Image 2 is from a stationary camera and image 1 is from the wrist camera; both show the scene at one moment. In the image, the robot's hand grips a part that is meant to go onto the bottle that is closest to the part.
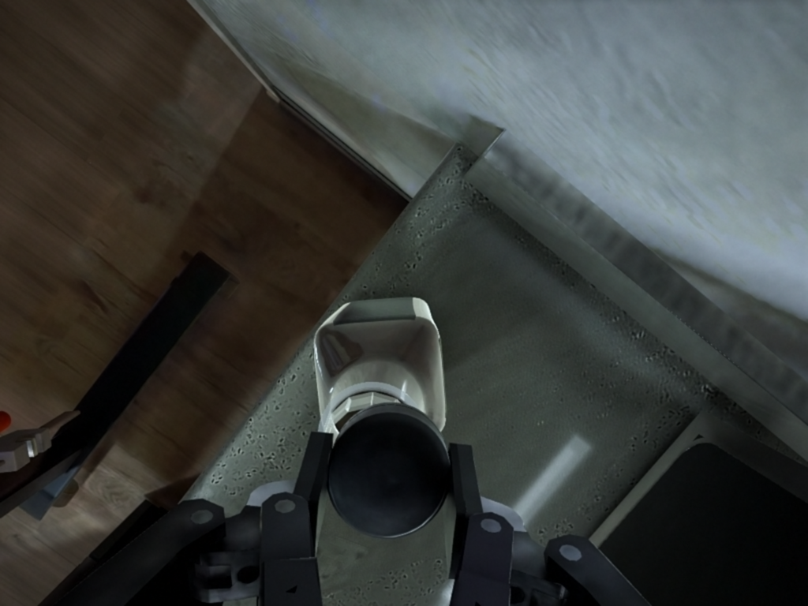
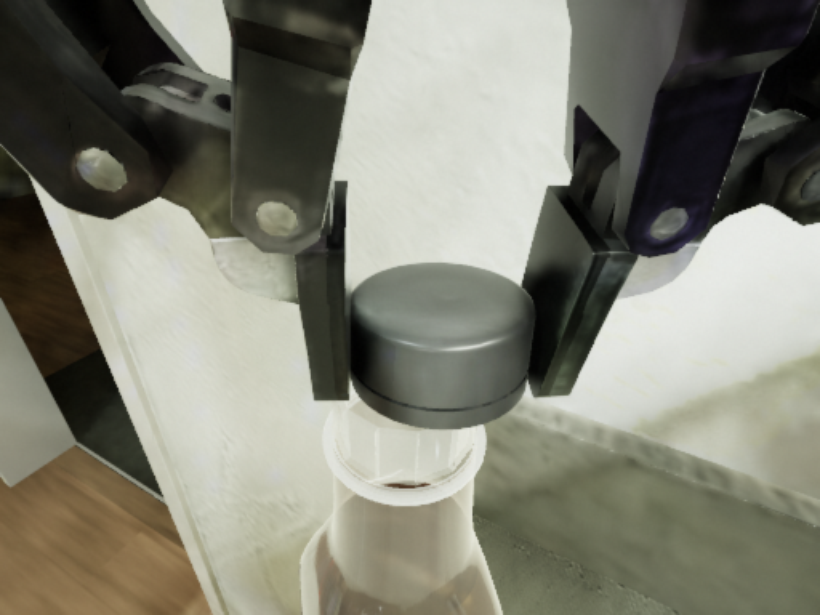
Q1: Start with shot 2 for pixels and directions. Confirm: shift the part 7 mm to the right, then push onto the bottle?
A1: Not yet. That move goes the wrong way. Tilt the part's back end 5° nearer to the camera, pivoting on its leading end. Move the part 7 mm to the left. Then guide it straight on.
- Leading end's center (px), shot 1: [389, 460]
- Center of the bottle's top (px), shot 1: [369, 451]
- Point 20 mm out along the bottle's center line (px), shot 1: [366, 475]
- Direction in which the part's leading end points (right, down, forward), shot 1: [-0.02, -0.01, 1.00]
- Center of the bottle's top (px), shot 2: [406, 378]
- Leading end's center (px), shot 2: [437, 369]
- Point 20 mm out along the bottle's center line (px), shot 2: [409, 302]
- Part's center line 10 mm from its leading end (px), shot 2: [440, 329]
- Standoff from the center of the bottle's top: 3 mm
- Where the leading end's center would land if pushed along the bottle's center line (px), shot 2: [436, 381]
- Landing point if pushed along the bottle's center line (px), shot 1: [389, 457]
